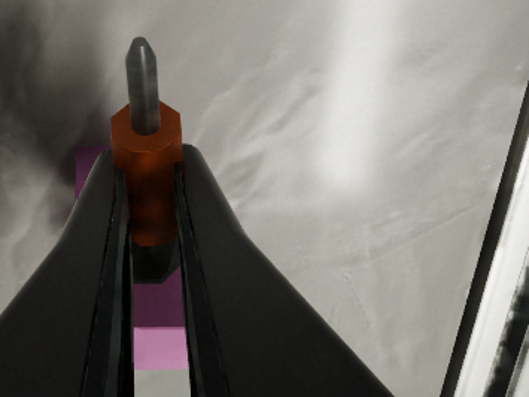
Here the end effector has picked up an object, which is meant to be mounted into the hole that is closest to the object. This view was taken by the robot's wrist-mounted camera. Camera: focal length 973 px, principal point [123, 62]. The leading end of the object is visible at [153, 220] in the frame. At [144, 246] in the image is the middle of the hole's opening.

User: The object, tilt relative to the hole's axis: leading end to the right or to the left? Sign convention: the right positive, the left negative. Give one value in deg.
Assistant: 9

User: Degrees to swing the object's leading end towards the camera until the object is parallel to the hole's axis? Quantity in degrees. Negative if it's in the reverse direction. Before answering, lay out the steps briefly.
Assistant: Leading end at [153, 220]
30 mm back along its center line: [144, 110]
If it were straight, that would be at [166, 148]
The difference has a component of 36.8 px further from the camera
At about 5.38 px/mm, that's 36.8 / 5.38 = 6.8 mm
Its rear end leans asin(6.8 / 30) = 13° that way, so its leading end points nearer to the camera
Final answer: -13

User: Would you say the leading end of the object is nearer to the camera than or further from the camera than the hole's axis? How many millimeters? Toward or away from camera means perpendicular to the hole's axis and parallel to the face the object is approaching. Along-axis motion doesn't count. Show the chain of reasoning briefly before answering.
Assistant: Leading end at [153, 220], hole at [144, 246]
Gap along the axis ≈ 20.2 mm
Pushed straight in, it lands at [145, 258]
Its miss has a component of 10.9 px nearer to the camera
Scale that way ≈ 4.6 px/mm
Offset = 10.9 / 4.6 = 2.4 mm
Final answer: 2.4 mm nearer
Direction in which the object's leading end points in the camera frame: [0.07, 0.72, 0.69]
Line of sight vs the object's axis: 37 degrees
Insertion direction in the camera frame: [-0.05, 0.52, 0.85]
